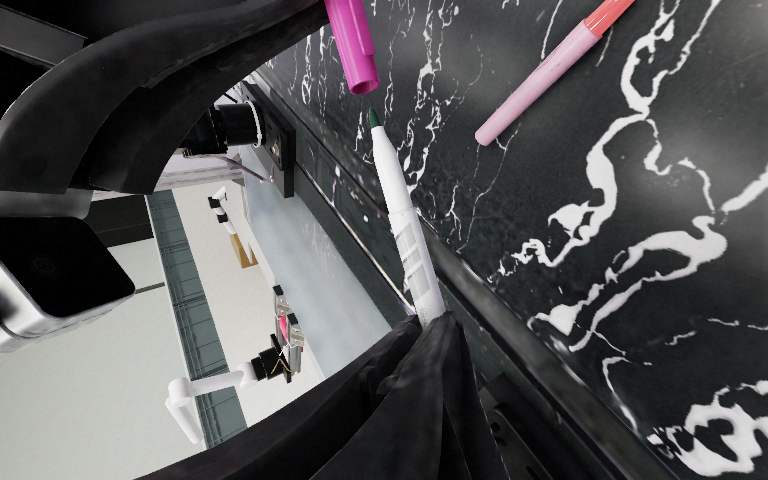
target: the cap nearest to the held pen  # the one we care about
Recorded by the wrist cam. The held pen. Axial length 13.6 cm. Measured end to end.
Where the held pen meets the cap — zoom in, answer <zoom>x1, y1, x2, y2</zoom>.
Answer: <zoom>280, 10, 430, 160</zoom>
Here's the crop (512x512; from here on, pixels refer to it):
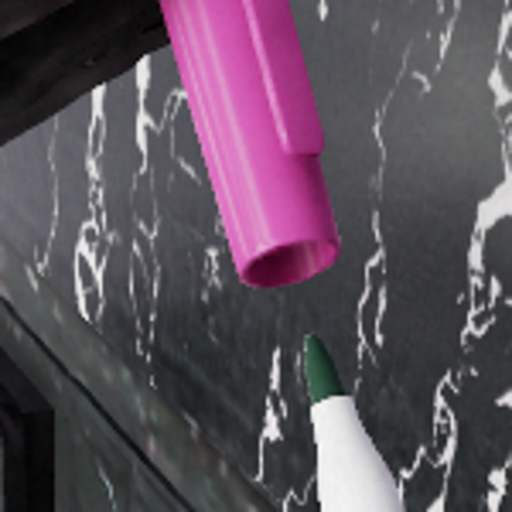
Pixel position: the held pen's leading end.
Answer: [310, 334]
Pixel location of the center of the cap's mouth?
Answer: [290, 264]
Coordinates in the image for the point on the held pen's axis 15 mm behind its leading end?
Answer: [354, 483]
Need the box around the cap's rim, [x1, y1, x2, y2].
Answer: [246, 241, 334, 285]
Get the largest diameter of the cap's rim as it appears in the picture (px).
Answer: 91 px
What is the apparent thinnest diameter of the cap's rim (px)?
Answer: 36 px
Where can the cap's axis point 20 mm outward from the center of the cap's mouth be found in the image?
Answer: [343, 458]
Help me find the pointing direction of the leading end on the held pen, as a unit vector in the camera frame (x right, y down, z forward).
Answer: [-0.29, -0.95, -0.10]
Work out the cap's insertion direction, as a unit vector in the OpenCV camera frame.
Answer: [-0.27, -0.96, -0.08]
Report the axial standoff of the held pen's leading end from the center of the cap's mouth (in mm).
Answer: 8 mm
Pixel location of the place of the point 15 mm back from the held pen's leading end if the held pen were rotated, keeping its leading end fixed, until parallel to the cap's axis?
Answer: [350, 483]
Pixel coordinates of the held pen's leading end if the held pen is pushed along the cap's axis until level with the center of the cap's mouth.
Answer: [287, 251]
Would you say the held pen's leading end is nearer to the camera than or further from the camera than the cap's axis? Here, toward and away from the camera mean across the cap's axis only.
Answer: Nearer
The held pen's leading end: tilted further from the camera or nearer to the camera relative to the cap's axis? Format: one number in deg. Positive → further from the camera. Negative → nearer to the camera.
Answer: -1
